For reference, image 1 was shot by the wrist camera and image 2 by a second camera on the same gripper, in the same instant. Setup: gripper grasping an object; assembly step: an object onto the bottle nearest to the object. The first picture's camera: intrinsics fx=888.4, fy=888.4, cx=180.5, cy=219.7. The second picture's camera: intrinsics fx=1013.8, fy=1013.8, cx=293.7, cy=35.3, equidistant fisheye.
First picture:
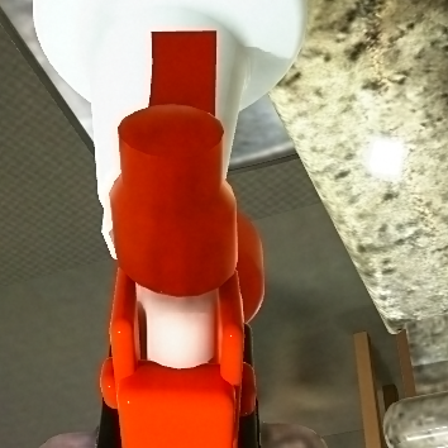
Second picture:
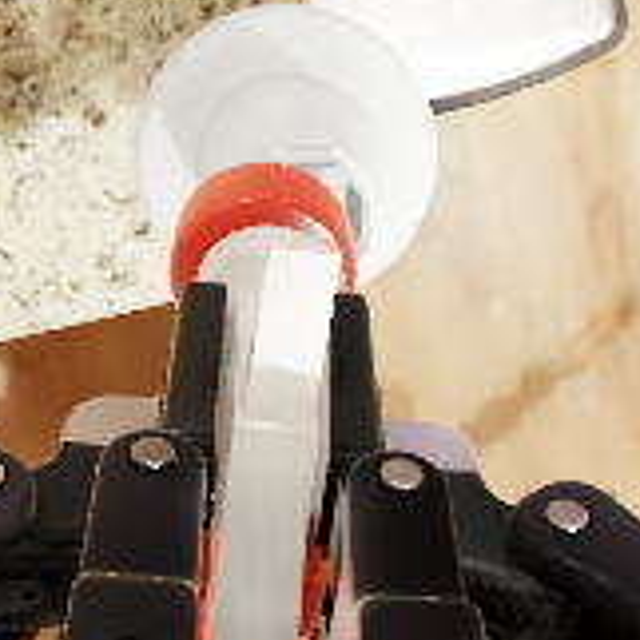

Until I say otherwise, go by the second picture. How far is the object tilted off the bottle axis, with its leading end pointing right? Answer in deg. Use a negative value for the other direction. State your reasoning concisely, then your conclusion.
Leading end at [263, 243]
50 mm back along its center line: [263, 400]
If it were straight, that would be at [273, 328]
The difference has a component of 10.6 px left
At about 7.17 px/mm, that's 10.6 / 7.17 = 1.5 mm
Its tail end leans asin(1.5 / 50) = 2° that way, so its leading end points right
=> 2

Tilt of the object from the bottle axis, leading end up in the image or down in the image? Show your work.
Leading end at [263, 243]
50 mm back along its center line: [263, 400]
If it were straight, that would be at [273, 328]
The difference has a component of 75.1 px down in the image
At about 6.6 px/mm, that's 75.1 / 6.6 = 11.4 mm
Its tail end leans asin(11.4 / 50) = 13° that way, so its leading end points up in the image
=> Up

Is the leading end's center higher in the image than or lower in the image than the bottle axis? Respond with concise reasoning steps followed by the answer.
Leading end at [263, 243], bottle at [310, 227]
Gap along the axis ≈ 6.7 mm
Pushed straight on, it lands at [261, 235]
Its miss has a component of 7.4 px down in the image
Scale that way ≈ 5.04 px/mm
Offset = 7.4 / 5.04 = 1.5 mm
=> Lower
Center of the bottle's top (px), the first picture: [157, 239]
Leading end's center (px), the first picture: [193, 254]
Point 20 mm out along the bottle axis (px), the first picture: [153, 306]
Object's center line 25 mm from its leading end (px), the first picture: [190, 325]
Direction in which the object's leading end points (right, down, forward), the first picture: [0.04, -0.59, 0.80]
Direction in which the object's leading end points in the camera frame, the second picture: [-0.03, -0.26, 0.97]
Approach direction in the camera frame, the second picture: [-0.06, -0.03, 1.00]
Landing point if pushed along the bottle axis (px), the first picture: [193, 232]
